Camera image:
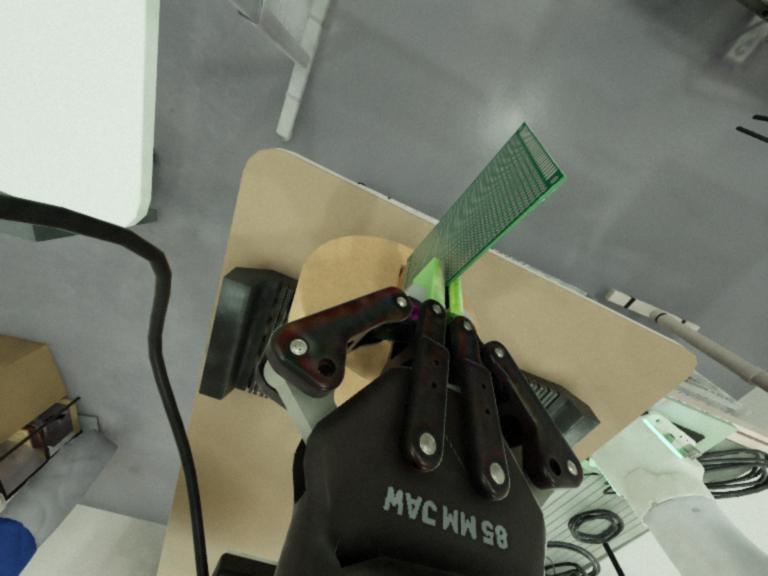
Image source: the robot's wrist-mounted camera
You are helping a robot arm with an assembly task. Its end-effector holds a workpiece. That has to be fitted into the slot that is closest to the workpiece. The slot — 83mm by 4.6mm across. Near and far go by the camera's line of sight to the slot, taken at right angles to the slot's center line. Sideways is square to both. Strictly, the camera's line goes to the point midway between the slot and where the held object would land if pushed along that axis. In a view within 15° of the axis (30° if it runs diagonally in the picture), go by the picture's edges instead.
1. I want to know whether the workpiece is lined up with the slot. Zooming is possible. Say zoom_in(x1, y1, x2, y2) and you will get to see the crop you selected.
zoom_in(330, 20, 720, 410)
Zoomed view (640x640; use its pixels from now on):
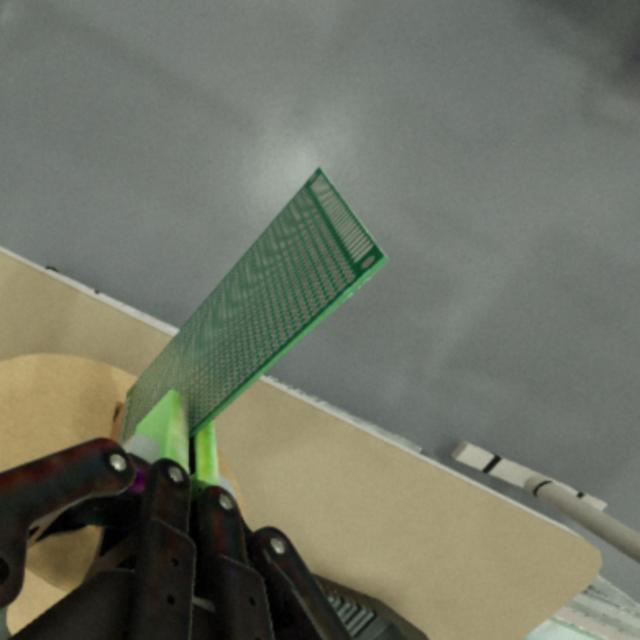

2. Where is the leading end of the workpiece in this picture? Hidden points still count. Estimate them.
(117, 445)

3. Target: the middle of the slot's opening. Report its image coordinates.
(111, 456)

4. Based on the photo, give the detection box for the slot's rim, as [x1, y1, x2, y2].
[92, 400, 124, 532]

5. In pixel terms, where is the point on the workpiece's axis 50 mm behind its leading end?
(188, 370)

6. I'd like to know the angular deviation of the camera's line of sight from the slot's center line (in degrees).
49 deg

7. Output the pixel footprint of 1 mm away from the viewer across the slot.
1.5

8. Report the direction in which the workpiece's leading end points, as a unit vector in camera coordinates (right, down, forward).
[-0.49, 0.57, 0.65]

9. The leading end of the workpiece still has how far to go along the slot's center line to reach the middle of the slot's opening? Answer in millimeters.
5.3 mm

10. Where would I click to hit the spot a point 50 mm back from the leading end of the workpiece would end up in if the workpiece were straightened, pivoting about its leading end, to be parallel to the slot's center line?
(174, 360)

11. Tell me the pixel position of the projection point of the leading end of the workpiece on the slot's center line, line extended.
(116, 449)

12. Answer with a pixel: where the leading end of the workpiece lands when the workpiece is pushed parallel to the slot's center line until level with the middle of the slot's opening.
(113, 453)

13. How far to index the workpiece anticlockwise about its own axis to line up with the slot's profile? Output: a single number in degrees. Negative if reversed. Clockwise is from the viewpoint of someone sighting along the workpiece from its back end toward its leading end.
1

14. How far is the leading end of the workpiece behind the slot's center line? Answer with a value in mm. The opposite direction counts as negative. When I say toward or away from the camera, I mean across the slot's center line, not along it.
2.8

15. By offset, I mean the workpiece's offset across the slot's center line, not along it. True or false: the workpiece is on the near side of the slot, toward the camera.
False

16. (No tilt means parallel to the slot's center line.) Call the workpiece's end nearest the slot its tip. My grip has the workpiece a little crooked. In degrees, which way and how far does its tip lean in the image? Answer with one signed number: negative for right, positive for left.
8°
